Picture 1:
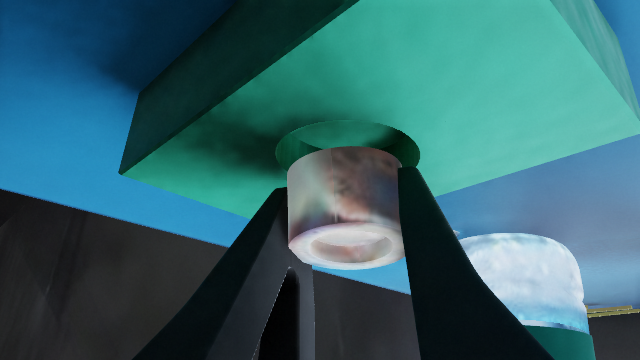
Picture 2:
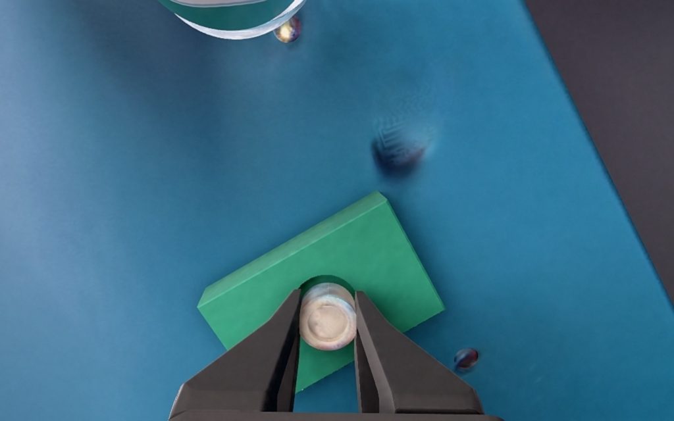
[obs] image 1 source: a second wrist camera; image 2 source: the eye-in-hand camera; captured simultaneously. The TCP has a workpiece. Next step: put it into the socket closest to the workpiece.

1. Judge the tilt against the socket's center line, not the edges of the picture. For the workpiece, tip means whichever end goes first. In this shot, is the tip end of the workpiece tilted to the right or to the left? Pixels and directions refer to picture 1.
It's tilted to the left.
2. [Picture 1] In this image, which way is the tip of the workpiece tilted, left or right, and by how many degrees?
Left, 5 degrees
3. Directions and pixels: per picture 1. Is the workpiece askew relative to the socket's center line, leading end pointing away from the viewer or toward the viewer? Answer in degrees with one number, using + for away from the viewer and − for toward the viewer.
1
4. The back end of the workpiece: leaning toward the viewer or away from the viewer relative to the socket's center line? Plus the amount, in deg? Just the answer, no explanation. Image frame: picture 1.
toward, 1°
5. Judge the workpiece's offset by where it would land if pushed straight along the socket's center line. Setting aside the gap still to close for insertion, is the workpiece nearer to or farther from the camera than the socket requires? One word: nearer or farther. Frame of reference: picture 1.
farther
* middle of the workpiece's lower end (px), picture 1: [344, 175]
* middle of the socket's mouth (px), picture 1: [346, 159]
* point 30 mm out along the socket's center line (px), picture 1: [343, 319]
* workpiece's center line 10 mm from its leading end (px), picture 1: [347, 224]
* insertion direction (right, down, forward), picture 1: [0.04, -0.90, 0.44]
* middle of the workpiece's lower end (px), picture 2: [327, 308]
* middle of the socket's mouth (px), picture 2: [325, 306]
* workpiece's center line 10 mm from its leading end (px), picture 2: [328, 319]
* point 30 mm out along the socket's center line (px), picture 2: [333, 344]
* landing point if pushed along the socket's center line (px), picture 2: [327, 305]
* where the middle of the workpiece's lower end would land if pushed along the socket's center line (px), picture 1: [344, 161]
